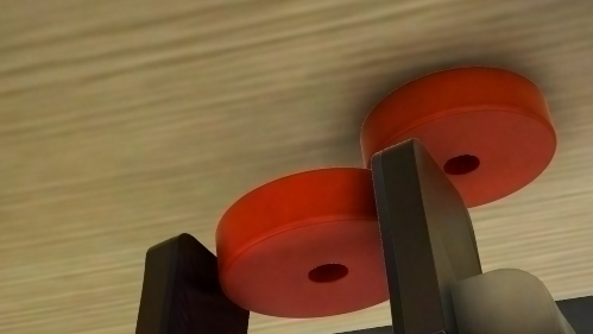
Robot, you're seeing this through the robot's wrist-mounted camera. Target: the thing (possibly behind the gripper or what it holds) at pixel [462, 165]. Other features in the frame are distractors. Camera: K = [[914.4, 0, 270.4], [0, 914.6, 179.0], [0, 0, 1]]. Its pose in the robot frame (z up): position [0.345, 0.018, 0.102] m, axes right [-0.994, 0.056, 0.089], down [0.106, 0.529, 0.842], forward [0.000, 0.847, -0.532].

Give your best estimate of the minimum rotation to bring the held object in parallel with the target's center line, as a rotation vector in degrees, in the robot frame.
[-1, 1, 0]

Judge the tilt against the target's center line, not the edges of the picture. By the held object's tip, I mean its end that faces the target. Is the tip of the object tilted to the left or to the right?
The tip is tilted to the left.

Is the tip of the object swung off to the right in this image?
No.

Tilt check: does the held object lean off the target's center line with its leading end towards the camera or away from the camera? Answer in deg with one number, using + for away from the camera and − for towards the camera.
1

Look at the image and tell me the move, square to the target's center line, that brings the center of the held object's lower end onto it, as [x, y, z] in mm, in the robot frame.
[-28.7, 8.5, 0.0]

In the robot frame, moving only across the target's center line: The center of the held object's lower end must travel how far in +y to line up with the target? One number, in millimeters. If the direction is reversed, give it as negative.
8

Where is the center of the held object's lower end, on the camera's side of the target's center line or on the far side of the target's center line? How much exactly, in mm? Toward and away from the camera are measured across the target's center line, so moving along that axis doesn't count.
13 mm to the camera's side

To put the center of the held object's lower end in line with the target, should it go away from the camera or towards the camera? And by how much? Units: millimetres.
13 mm away
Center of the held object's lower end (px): (319, 223)
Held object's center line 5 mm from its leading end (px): (324, 249)
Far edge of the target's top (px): (464, 211)
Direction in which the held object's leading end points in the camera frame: [-0.11, -0.83, 0.54]
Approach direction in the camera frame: [-0.09, -0.84, 0.53]
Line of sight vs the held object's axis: 60°
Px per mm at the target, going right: 5.4
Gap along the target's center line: 14 mm
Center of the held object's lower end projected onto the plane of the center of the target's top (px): (310, 156)
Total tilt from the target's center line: 2°
